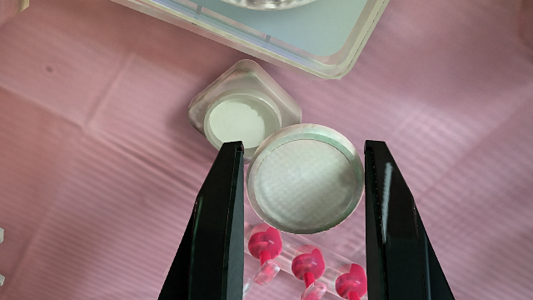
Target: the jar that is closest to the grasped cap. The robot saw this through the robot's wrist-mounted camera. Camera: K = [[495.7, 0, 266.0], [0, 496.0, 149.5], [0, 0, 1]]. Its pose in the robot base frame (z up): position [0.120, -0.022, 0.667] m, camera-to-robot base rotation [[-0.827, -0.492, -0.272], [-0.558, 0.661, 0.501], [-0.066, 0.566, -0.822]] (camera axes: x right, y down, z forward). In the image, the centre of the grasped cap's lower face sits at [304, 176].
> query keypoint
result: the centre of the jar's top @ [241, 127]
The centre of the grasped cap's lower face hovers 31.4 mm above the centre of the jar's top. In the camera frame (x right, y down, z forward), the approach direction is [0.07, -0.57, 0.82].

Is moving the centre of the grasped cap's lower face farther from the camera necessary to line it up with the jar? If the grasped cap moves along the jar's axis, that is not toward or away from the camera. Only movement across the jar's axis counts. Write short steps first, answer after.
Leading end at [304, 176], jar at [241, 127]
Gap along the axis ≈ 31.4 mm
Pushed straight on, it lands at [305, 117]
Its miss has a component of 16.4 px closer to the camera
Scale that way ≈ 2.61 px/mm
Offset = 16.4 / 2.61 = 6.3 mm
Answer: Yes
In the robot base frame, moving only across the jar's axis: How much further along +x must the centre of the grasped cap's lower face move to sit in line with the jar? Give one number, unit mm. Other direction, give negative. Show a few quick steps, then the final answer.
Move right ≈ -20.5 mm, along [-0.87, -0.49, 0.00]
Move farther from the camera ≈ 6.3 mm, along [-0.49, 0.87, 0.00]
x: -20.5 × -0.87 + 6.3 × -0.49 = 14.7 mm
Answer: +14.7
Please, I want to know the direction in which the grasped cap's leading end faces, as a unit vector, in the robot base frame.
[-0.16, 0.22, -0.96]
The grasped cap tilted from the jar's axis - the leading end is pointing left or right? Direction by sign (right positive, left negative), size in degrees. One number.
+2
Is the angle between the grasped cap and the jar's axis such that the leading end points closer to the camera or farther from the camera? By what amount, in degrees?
16° farther
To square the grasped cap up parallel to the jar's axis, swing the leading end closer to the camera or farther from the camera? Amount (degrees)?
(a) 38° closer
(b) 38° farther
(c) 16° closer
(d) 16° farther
c
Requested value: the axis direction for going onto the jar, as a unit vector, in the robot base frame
[0.00, 0.00, -1.00]
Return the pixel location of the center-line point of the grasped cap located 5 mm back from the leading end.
[305, 183]
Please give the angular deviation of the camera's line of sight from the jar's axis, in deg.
33
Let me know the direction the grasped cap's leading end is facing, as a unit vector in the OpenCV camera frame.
[0.07, -0.32, 0.94]
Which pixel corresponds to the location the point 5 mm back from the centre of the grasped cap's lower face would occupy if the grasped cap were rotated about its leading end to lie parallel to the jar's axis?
[304, 187]
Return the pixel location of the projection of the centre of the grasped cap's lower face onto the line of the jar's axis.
[229, 186]
